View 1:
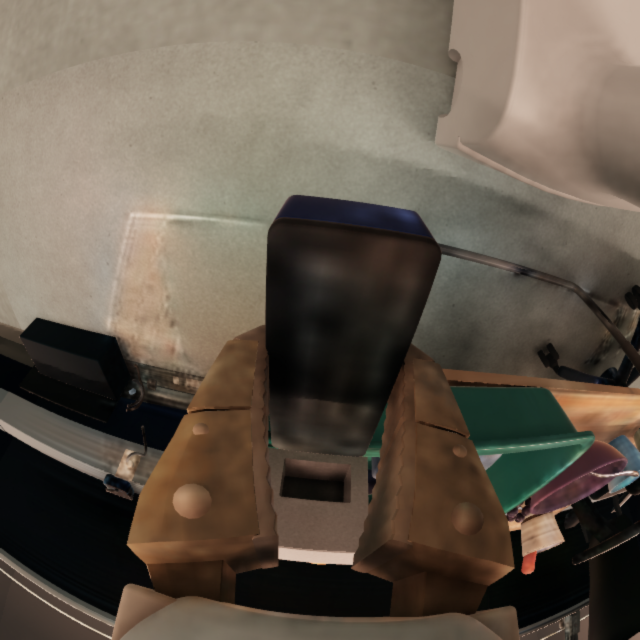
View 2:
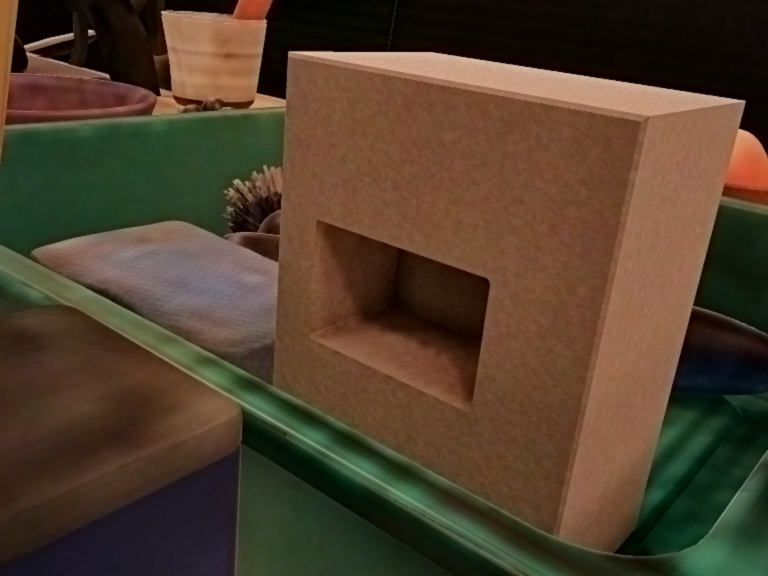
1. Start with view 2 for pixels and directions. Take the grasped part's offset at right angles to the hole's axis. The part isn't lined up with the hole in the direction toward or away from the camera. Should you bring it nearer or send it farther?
Farther
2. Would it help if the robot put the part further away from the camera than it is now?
Yes
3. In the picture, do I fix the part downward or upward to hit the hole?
Fix it upward in the picture.
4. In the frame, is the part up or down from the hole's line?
It's down from the line in the frame.
